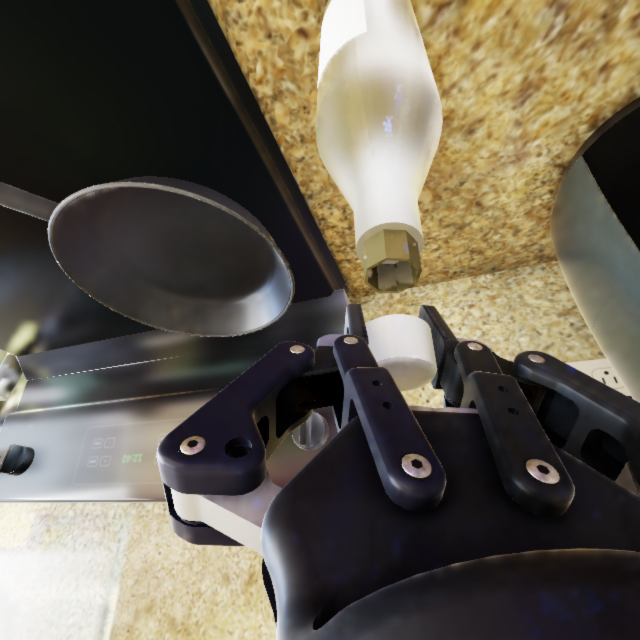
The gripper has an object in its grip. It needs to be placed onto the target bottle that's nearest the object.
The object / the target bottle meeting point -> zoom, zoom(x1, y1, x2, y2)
zoom(290, 200, 500, 410)
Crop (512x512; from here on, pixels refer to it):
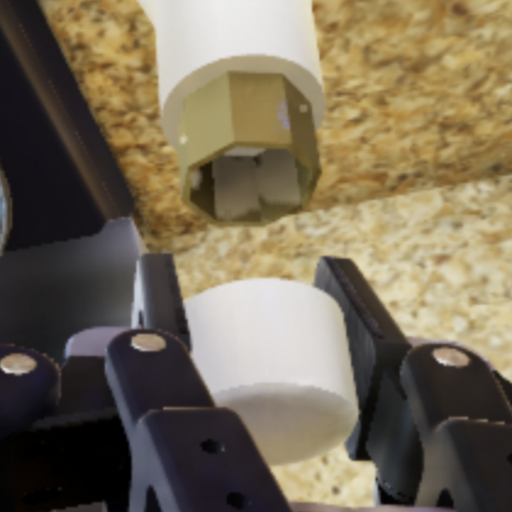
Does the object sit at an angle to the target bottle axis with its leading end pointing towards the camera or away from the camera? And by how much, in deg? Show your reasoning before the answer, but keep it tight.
Leading end at (254,331)
10 mm back along its center line: (259,379)
If it were straight, that would be at (258,381)
The difference has a component of 1.8 px towards the camera
At about 2.6 px/mm, that's 1.8 / 2.6 = 0.7 mm
Its back end leans asin(0.7 / 10) = 4° that way, so its leading end points away from the camera
Answer: Away, 4°
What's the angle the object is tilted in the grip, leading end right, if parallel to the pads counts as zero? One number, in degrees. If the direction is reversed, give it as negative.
0
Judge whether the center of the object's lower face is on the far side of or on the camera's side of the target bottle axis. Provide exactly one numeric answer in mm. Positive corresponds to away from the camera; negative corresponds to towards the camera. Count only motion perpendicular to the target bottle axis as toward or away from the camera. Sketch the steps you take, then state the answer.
Leading end at (254,331), target bottle at (249,187)
Gap along the axis ≈ 22.8 mm
Pushed straight on, it lands at (244,227)
Its miss has a component of 39.9 px away from the camera
Scale that way ≈ 3.29 px/mm
Offset = 39.9 / 3.29 = 12.1 mm
Answer: 12.1
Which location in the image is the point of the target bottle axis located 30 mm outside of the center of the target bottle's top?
(264,332)
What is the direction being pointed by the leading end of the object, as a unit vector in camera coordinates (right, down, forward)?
[0.03, -0.80, 0.59]
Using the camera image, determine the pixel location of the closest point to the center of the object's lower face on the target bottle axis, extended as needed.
(260,294)
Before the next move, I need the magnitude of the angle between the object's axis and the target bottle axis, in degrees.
4°
